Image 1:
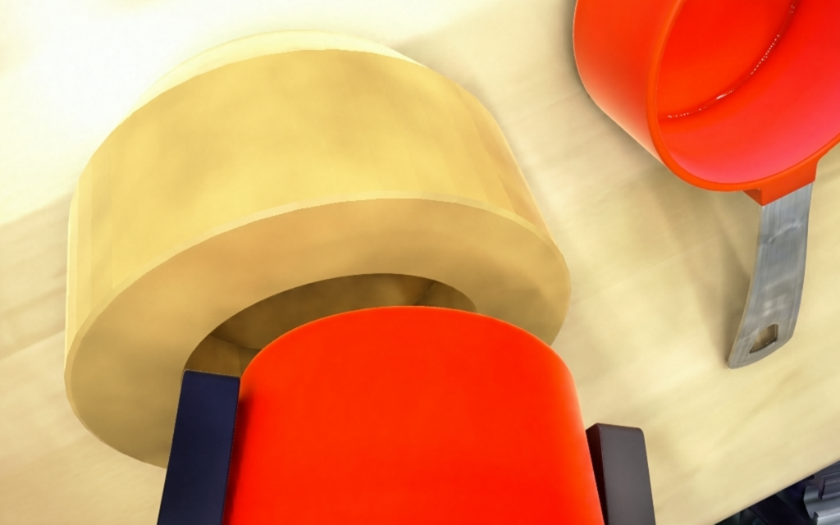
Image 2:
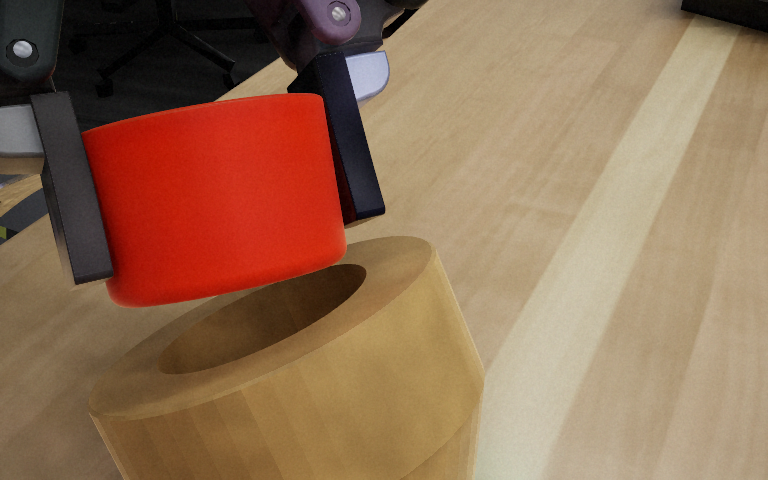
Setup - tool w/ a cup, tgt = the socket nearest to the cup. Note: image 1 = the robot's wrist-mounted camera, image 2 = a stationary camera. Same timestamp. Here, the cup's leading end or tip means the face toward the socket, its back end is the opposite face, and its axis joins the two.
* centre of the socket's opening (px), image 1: [338, 368]
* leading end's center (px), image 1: [407, 389]
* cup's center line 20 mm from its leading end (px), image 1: [407, 519]
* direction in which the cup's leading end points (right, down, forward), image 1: [-0.01, -0.79, 0.62]
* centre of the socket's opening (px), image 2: [262, 315]
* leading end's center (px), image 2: [233, 282]
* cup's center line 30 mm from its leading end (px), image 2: [204, 144]
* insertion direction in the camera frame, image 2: [0.38, 0.90, 0.22]
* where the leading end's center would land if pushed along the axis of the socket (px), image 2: [257, 334]
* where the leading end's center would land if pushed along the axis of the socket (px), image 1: [388, 323]

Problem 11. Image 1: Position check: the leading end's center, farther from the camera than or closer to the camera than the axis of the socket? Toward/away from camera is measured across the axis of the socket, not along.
closer

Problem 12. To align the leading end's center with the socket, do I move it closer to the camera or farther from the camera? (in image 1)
farther

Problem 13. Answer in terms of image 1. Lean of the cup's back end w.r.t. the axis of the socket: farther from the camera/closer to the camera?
closer

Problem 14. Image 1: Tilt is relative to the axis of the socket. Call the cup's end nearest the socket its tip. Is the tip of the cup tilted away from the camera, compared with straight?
Yes

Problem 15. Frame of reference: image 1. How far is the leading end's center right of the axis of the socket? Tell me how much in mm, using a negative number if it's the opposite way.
10.0

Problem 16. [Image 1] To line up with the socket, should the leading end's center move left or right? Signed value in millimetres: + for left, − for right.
10.0

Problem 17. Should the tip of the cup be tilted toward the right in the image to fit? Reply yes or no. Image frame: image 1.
no

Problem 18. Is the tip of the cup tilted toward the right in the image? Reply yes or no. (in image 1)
yes

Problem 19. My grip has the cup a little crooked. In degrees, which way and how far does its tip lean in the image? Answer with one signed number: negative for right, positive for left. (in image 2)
12.9°

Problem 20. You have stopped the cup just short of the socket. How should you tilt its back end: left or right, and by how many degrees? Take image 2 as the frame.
Left, 12.9°
